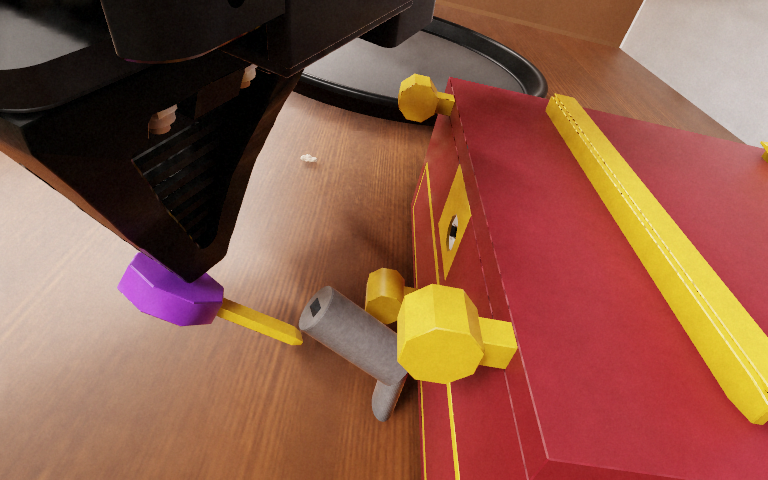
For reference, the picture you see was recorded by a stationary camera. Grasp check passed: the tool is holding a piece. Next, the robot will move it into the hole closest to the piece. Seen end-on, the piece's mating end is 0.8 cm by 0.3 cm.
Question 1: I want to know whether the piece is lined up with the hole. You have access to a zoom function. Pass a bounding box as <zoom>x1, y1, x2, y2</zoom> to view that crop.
<zoom>180, 250, 360, 430</zoom>
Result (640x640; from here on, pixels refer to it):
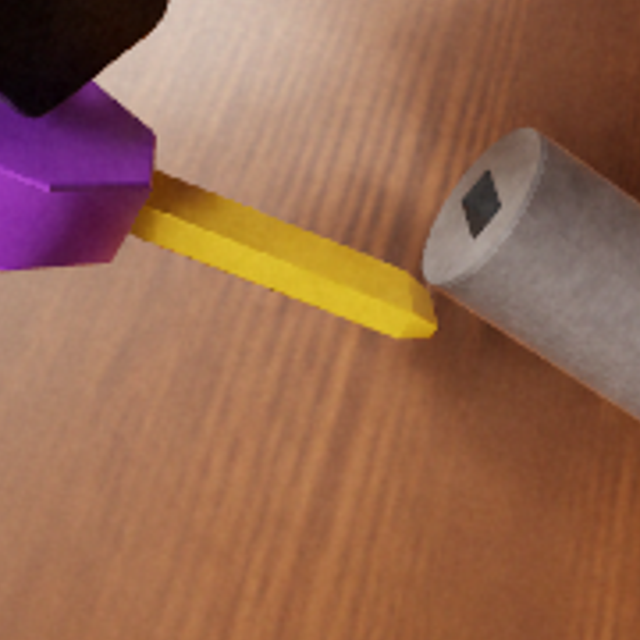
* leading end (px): (431, 316)
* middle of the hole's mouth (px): (480, 203)
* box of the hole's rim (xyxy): [460, 167, 501, 242]
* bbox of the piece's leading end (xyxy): [421, 289, 442, 344]
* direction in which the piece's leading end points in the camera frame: [0.82, 0.43, 0.38]
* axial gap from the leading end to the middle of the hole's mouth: 0 mm
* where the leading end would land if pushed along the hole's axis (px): (435, 318)
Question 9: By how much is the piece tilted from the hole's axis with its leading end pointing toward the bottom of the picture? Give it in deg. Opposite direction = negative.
-10
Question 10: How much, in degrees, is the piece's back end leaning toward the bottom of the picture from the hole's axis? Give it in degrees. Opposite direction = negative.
10
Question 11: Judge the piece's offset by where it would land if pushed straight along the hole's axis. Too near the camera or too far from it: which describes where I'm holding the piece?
Too near the camera.
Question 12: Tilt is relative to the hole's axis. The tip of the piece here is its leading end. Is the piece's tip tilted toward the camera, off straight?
Yes.
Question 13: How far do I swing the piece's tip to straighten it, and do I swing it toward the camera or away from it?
3°, away from the camera
